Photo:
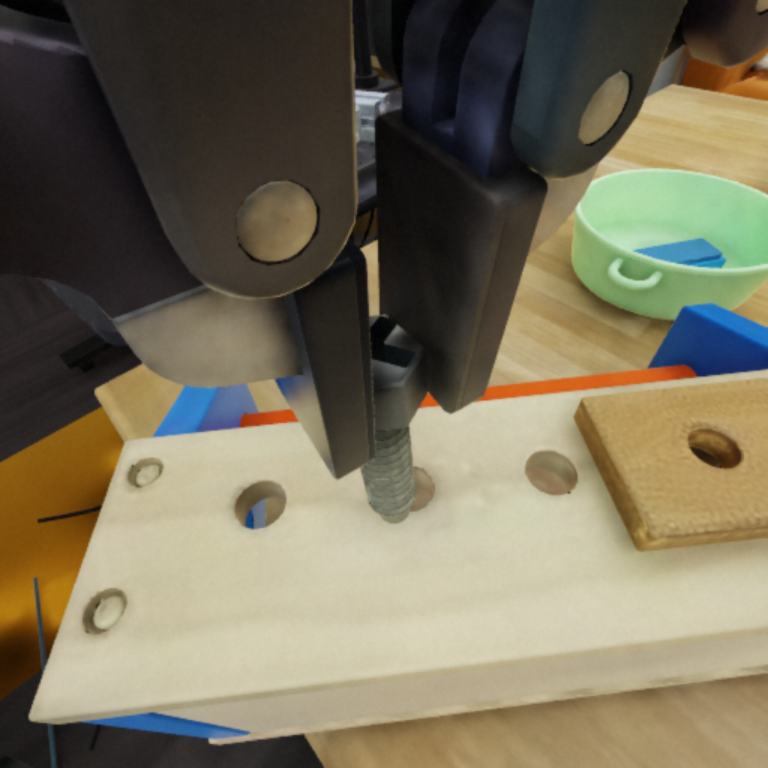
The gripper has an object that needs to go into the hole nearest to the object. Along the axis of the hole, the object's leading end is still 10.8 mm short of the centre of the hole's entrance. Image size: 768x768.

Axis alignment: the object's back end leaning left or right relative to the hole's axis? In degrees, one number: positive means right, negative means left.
-2.9
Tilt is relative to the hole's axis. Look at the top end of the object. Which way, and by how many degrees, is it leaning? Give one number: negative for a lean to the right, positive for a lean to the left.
+2.9°
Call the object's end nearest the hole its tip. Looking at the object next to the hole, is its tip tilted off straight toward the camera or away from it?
Its tip is tilted off toward the camera.
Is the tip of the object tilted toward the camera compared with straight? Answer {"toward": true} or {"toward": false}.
{"toward": true}
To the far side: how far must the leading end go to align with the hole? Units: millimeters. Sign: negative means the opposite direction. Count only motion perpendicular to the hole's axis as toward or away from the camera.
11.8
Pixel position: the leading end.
(394, 510)
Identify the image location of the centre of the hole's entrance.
(407, 486)
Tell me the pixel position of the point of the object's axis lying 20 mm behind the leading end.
(386, 462)
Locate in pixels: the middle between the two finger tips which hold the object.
(377, 390)
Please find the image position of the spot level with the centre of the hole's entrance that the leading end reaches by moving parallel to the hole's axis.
(396, 529)
